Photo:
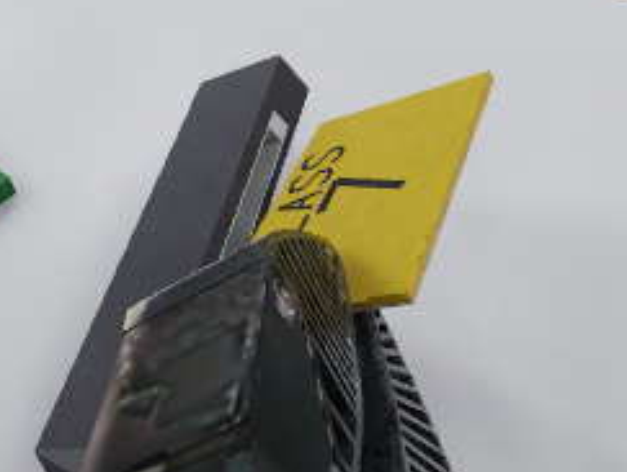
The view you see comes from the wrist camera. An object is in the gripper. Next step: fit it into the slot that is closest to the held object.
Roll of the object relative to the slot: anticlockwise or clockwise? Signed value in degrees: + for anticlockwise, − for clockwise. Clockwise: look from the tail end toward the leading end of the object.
-12.7
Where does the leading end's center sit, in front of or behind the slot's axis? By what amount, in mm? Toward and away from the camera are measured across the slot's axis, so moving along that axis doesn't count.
behind, 3.5 mm
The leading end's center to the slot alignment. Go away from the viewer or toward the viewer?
toward
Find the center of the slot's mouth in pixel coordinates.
[233, 251]
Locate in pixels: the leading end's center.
[271, 216]
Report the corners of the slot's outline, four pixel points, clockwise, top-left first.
[269, 127], [282, 141], [189, 406], [171, 393]
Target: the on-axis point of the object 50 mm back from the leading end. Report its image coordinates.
[457, 170]
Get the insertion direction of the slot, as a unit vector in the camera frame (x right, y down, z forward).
[-0.78, 0.25, 0.57]
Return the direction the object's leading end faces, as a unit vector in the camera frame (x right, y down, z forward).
[-0.78, 0.27, 0.57]
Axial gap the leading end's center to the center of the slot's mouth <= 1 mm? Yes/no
no
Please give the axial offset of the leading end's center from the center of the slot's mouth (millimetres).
10.6 mm
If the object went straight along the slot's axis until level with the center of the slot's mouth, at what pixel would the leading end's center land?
[237, 223]
